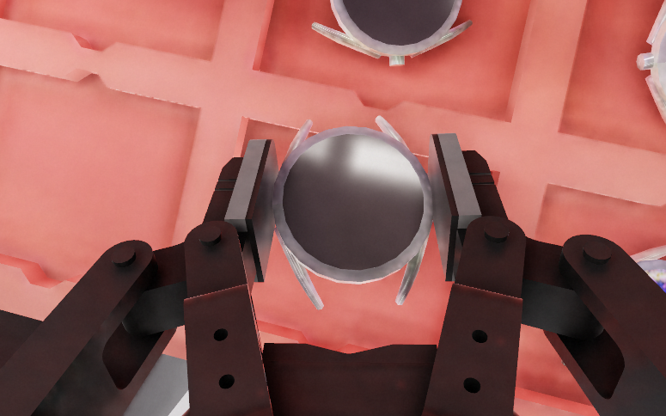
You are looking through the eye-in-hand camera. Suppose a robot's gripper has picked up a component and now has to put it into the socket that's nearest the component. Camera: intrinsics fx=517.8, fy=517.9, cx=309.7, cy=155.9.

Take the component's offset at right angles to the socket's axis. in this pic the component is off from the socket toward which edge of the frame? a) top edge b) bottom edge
a
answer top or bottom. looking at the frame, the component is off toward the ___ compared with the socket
top
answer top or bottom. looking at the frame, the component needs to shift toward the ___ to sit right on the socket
bottom
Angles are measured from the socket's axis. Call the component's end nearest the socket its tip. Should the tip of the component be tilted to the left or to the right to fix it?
The tip should be tilted to the right.
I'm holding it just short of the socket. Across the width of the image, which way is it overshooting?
To the right.
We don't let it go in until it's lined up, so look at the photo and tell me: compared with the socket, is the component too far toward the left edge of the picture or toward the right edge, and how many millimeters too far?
Toward the right edge, 2.6 mm
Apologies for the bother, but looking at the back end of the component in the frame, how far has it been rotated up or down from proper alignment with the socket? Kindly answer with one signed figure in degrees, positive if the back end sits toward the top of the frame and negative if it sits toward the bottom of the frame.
+20°
